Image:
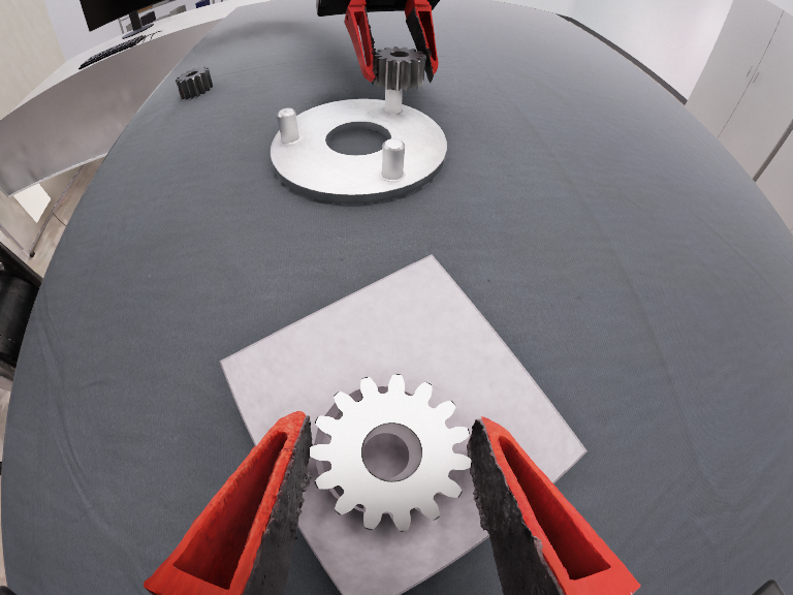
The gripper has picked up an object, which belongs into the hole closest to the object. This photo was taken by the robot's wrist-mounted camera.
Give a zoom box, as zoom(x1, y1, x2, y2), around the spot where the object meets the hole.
zoom(280, 300, 520, 540)
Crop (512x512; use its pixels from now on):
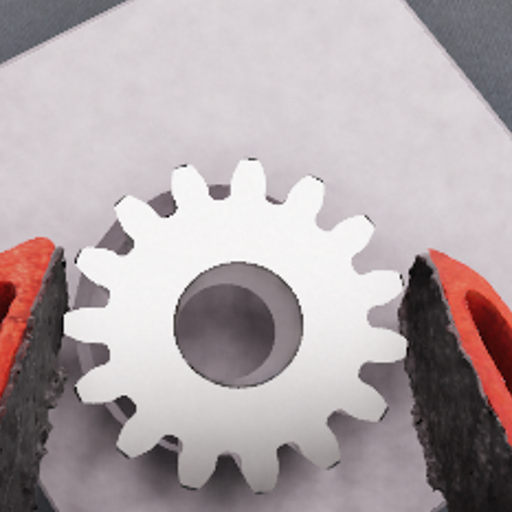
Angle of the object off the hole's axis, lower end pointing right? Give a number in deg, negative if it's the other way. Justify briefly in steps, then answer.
Lower end at (225, 331)
20 mm back along its center line: (235, 326)
If it were straight, that would be at (228, 316)
The difference has a component of 7.1 px right
At about 7.94 px/mm, that's 7.1 / 7.94 = 0.9 mm
Its top leans asin(0.9 / 20) = 3° that way, so its lower end points left
Final answer: -3
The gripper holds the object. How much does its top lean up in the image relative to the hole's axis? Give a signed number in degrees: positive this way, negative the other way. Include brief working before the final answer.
Lower end at (225, 331)
20 mm back along its center line: (235, 326)
If it were straight, that would be at (228, 316)
The difference has a component of 9.6 px down in the image
At about 7.64 px/mm, that's 9.6 / 7.64 = 1.3 mm
Its top leans asin(1.3 / 20) = 4° that way, so its lower end points up in the image
Final answer: -4
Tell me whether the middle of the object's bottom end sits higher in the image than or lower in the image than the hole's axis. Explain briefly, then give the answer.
Lower end at (225, 331), hole at (213, 317)
Gap along the axis ≈ 5.6 mm
Pushed straight in, it lands at (225, 335)
Its miss has a component of 17.6 px down in the image
Scale that way ≈ 6.06 px/mm
Offset = 17.6 / 6.06 = 2.9 mm
Final answer: lower
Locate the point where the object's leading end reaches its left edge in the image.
(85, 326)
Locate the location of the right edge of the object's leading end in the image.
(363, 330)
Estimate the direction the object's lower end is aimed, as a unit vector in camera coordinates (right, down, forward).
[-0.09, 0.46, 0.88]
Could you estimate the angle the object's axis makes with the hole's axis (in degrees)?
4°
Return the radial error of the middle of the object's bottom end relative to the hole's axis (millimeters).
3.5 mm
